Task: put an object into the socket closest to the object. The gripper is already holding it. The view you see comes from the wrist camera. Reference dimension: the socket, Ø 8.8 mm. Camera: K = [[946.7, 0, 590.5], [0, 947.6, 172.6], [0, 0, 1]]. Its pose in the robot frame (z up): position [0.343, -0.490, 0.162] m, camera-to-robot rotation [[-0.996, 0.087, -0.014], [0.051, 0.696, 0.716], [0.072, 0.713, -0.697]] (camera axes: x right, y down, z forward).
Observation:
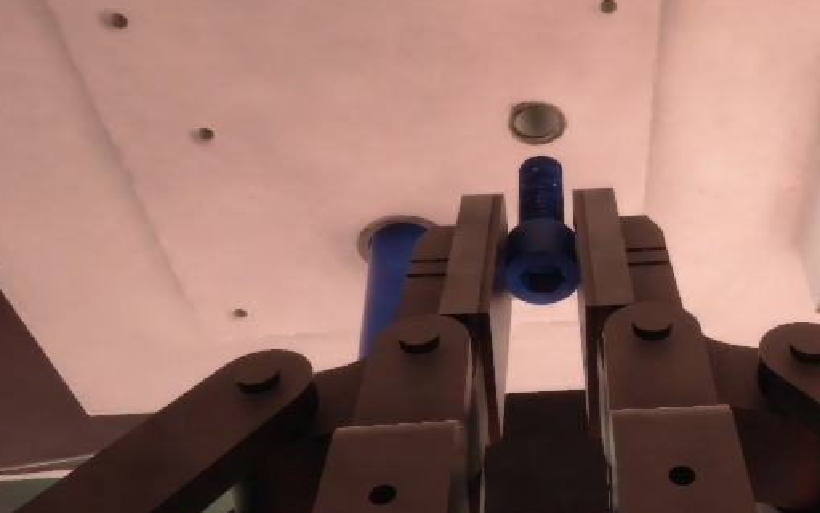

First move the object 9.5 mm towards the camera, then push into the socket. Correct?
No. That move goes the wrong way. Tilt the object's rear end 7° away from the camera, pivoting on its leading end. Move the object 9.5 mm away from the camera. Then guide it straight in.
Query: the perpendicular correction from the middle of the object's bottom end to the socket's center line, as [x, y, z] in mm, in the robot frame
[1.0, 9.4, 0.0]
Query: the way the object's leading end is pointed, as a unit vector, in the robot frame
[-0.01, 0.12, -0.99]
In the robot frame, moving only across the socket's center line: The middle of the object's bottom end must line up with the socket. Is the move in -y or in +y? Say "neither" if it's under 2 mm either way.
+y
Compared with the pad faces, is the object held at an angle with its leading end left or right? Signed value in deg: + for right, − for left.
0
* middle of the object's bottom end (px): (540, 170)
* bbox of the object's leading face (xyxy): [518, 153, 562, 187]
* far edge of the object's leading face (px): (541, 187)
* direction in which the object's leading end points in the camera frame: [-0.05, -0.63, 0.78]
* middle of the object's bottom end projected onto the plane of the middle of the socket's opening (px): (536, 88)
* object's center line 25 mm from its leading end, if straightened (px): (545, 277)
